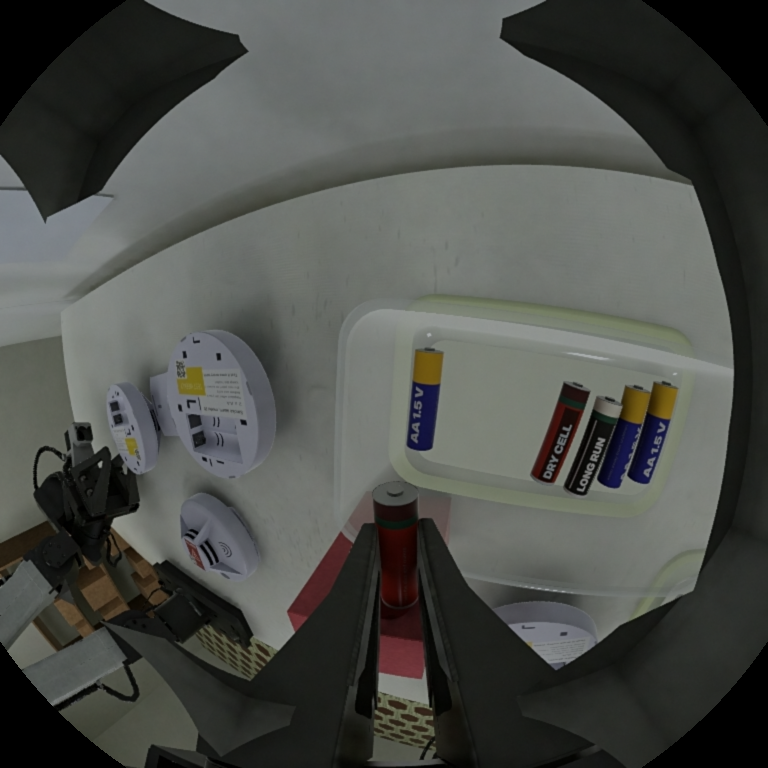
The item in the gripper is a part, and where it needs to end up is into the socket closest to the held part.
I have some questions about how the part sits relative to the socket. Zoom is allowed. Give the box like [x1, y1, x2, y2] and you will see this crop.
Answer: [260, 460, 450, 650]
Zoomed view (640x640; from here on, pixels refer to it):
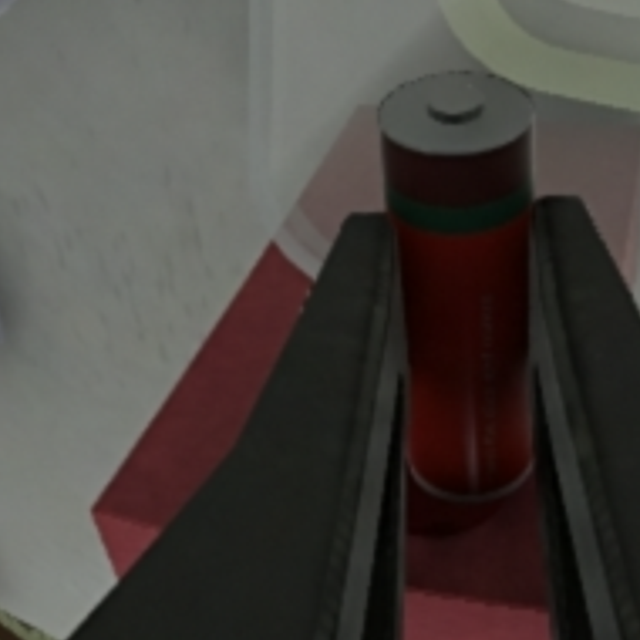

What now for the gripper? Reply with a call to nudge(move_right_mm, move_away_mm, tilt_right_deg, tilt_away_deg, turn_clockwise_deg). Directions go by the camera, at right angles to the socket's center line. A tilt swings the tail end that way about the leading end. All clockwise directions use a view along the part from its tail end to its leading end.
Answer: nudge(-4.3, -2.7, 0, 1, 0)
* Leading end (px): (471, 457)
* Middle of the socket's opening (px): (434, 481)
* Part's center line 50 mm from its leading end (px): (455, 99)
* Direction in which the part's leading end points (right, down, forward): [0.05, 0.97, 0.22]
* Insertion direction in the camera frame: [0.05, 0.98, 0.20]

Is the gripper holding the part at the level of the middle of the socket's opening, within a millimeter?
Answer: Yes
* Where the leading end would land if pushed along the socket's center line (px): (471, 462)
